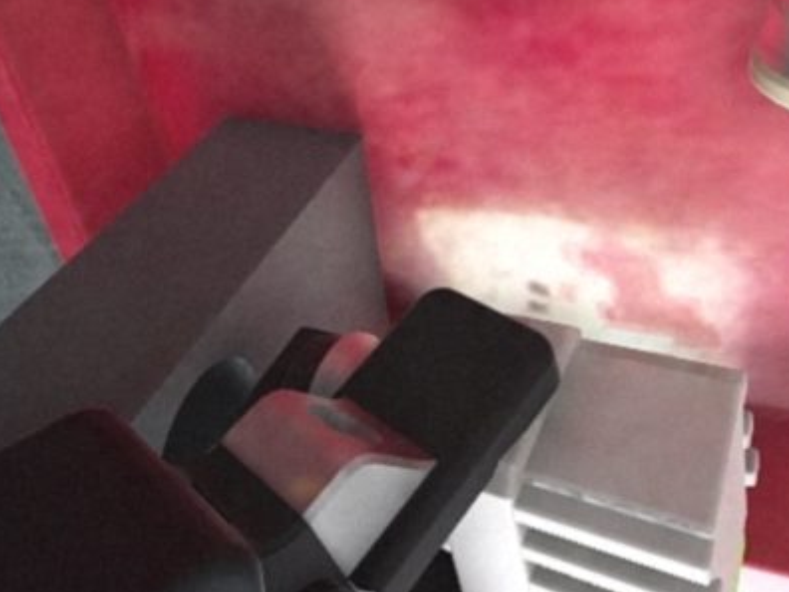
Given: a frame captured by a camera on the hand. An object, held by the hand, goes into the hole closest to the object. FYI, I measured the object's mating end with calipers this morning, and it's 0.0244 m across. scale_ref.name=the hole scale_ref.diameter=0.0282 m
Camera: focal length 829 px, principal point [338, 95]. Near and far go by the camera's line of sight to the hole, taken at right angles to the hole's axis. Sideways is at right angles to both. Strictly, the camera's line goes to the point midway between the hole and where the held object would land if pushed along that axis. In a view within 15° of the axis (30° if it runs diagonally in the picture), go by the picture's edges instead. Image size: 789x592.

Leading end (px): [275, 388]
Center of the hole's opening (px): [212, 442]
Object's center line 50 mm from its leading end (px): [565, 473]
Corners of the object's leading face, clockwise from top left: [300, 321], [315, 368], [248, 460], [229, 411]
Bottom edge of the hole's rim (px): [181, 533]
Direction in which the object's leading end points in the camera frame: [-0.84, -0.04, 0.54]
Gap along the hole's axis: 7.3 mm
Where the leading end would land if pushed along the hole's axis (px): [240, 377]
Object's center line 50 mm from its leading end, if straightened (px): [573, 481]

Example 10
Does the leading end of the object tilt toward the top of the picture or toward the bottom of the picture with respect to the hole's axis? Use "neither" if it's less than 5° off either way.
neither

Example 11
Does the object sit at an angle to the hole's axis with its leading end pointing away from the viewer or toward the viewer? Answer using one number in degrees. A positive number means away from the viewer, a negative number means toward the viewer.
7.2
